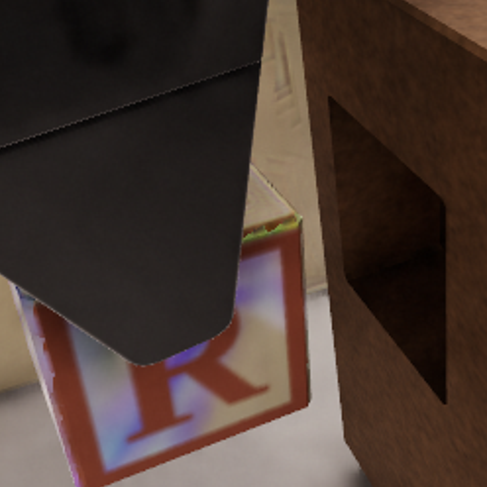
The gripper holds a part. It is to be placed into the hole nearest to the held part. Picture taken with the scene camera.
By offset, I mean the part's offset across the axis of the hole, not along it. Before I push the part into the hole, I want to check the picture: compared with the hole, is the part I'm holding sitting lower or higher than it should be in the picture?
higher
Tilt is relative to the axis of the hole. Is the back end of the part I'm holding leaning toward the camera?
Yes.
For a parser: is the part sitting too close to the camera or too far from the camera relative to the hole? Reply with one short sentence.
It is too far from the camera.
